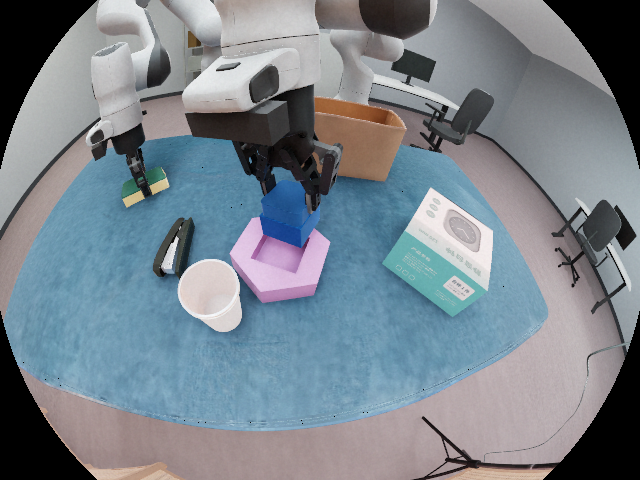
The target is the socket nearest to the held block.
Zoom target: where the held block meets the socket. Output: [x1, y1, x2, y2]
[220, 160, 360, 300]
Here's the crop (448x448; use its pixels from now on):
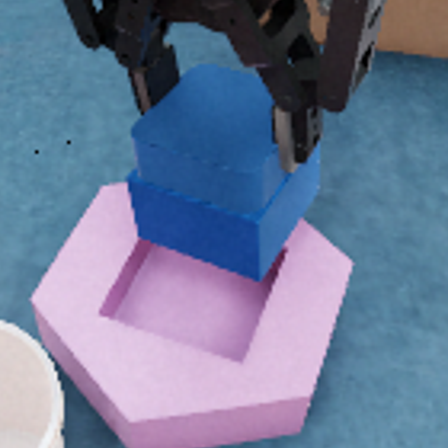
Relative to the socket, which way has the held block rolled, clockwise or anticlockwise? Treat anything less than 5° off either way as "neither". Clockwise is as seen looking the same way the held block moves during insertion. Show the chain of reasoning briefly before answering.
Across its leading end, its midline runs from [172, 193] to [291, 234]
Matched to the socket, that would run from [168, 200] to [294, 227]
So it's rolled about 8° clockwise
=> Clockwise
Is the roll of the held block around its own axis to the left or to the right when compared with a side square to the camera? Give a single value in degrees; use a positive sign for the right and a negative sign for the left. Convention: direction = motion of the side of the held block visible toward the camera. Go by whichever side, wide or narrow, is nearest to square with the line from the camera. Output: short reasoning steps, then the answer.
Across its leading end, its midline runs from [172, 193] to [291, 234]
Square to the camera, that would run from [162, 218] to [297, 207]
So it's rolled about 31° to the left
=> -31
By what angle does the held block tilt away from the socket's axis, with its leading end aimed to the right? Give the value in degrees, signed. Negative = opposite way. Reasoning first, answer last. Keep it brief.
Leading end at [229, 213]
50 mm back along its center line: [223, 131]
If it were straight, that would be at [237, 135]
The difference has a component of 13.6 px to the left
At about 2.3 px/mm, that's 13.6 / 2.3 = 5.9 mm
Its rear end leans asin(5.9 / 50) = 7° that way, so its leading end points to the right
=> 7
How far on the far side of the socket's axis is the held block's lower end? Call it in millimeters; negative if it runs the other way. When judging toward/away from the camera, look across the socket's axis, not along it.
29.6
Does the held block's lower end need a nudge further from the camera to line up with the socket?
No
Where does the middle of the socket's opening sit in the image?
[195, 280]
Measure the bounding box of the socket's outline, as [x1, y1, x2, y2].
[96, 207, 288, 364]
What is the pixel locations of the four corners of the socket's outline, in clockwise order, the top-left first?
[156, 207], [288, 248], [242, 364], [96, 314]
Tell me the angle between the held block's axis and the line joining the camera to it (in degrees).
45
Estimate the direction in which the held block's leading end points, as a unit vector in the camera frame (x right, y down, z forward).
[-0.03, 0.66, 0.75]
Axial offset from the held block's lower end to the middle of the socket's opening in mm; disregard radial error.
Can't tell exactly from this far: about 0 to 32 mm. A closer look would help.
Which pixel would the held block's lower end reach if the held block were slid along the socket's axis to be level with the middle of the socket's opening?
[227, 234]
